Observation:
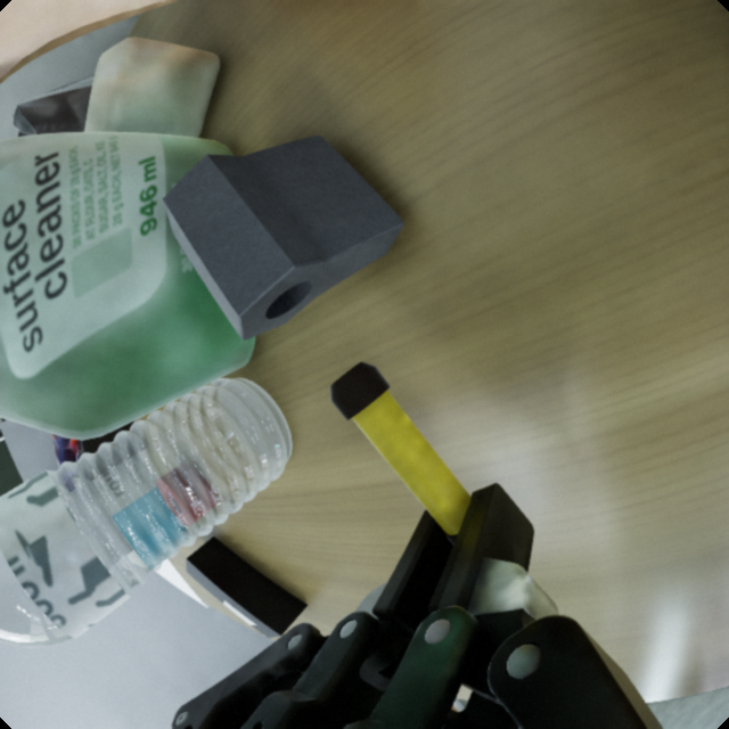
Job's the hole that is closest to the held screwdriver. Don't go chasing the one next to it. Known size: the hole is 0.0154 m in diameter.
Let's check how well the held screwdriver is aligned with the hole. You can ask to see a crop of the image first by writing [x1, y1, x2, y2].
[160, 120, 550, 510]
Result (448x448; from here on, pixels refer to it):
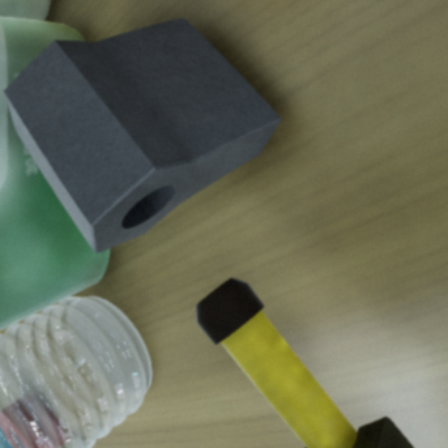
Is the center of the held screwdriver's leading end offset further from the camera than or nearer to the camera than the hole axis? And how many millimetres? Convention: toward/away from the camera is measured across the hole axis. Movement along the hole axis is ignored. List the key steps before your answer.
Leading end at (213, 291), hole at (149, 207)
Gap along the axis ≈ 25.0 mm
Pushed straight in, it lands at (145, 202)
Its miss has a component of 5.4 px nearer to the camera
Scale that way ≈ 1.37 px/mm
Offset = 5.4 / 1.37 = 3.9 mm
=> nearer, 3.9 mm
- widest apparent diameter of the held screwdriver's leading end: 55 px
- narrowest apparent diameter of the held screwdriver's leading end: 3 px
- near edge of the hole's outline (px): (142, 198)
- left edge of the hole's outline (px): (122, 227)
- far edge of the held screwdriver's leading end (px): (214, 292)
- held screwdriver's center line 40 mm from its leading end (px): (324, 430)
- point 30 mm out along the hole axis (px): (227, 310)
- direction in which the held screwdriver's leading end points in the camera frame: [-0.62, -0.78, 0.03]
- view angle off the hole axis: 72°
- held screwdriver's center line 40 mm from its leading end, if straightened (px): (323, 431)
